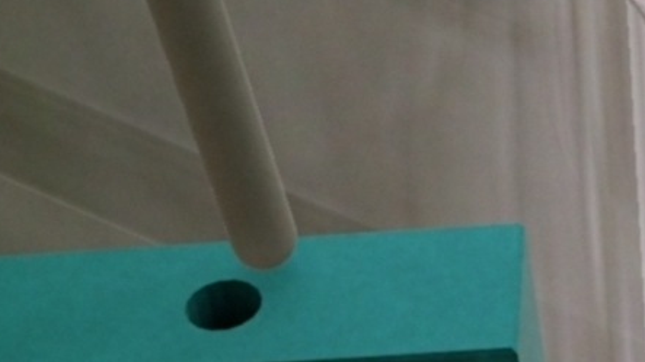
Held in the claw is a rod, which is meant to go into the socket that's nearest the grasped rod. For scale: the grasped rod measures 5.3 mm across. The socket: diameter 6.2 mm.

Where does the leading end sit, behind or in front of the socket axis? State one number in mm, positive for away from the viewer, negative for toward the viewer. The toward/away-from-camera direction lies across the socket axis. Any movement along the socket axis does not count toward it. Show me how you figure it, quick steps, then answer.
Leading end at (269, 256), socket at (223, 304)
Gap along the axis ≈ 1.3 mm
Pushed straight in, it lands at (272, 268)
Its miss has a component of 25.3 px away from the viewer
Scale that way ≈ 7.88 px/mm
Offset = 25.3 / 7.88 = 3.2 mm
Final answer: 3.2
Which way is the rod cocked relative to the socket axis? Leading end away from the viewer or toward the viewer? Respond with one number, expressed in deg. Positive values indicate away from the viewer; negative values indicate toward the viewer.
12
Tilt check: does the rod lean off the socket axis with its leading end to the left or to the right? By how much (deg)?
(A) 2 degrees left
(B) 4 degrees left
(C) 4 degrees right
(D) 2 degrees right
C
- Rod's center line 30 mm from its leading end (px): (189, 15)
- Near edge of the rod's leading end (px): (275, 279)
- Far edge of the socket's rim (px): (218, 280)
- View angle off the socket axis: 50 degrees
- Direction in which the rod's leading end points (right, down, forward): [0.08, 0.62, 0.78]
